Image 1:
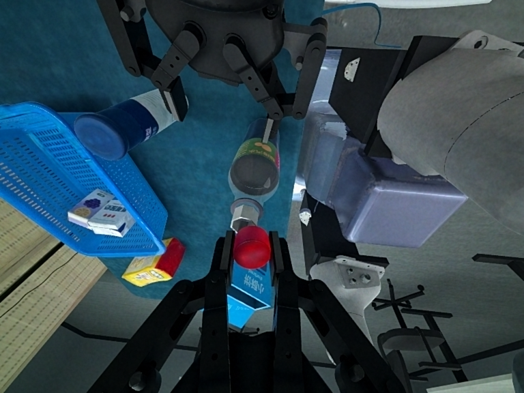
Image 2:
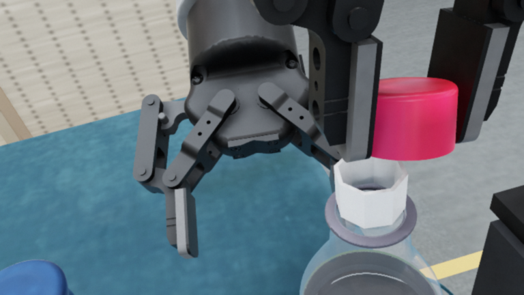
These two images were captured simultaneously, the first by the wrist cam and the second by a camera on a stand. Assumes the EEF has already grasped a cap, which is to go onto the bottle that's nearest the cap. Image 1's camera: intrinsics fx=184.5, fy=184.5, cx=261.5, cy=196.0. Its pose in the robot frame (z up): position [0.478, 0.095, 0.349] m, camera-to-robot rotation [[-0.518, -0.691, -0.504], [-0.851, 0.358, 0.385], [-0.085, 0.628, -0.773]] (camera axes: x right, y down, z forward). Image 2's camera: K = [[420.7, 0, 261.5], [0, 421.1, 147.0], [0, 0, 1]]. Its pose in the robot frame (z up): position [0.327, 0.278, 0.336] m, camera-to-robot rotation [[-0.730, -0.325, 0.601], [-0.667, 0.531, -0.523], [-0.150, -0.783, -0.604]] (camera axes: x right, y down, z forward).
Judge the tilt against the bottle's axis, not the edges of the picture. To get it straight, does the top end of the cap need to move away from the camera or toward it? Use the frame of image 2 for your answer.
Toward
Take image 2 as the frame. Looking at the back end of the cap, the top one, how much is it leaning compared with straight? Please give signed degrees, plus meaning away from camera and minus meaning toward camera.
+20°
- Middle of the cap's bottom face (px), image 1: (251, 240)
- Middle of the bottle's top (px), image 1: (243, 226)
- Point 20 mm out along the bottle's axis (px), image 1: (239, 244)
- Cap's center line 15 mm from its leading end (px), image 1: (252, 251)
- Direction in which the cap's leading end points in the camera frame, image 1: [-0.07, -0.36, 0.93]
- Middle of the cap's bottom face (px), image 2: (403, 144)
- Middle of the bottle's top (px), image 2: (369, 169)
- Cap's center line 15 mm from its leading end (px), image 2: (403, 97)
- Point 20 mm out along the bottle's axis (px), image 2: (370, 121)
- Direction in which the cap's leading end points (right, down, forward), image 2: [0.09, 0.95, 0.31]
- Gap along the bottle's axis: 11.2 mm
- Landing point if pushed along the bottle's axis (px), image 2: (401, 170)
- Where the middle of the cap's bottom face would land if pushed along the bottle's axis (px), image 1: (253, 230)
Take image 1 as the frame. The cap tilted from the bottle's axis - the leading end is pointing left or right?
Left
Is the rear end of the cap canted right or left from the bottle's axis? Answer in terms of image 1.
Right
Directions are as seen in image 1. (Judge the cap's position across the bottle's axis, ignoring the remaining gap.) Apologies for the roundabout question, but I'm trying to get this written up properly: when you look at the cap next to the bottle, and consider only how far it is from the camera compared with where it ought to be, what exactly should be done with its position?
Move it closer to the camera
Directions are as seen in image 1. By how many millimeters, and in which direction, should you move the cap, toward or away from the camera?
3.4 mm toward the camera
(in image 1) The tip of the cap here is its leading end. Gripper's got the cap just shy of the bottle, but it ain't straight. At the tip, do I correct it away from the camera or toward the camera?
Toward
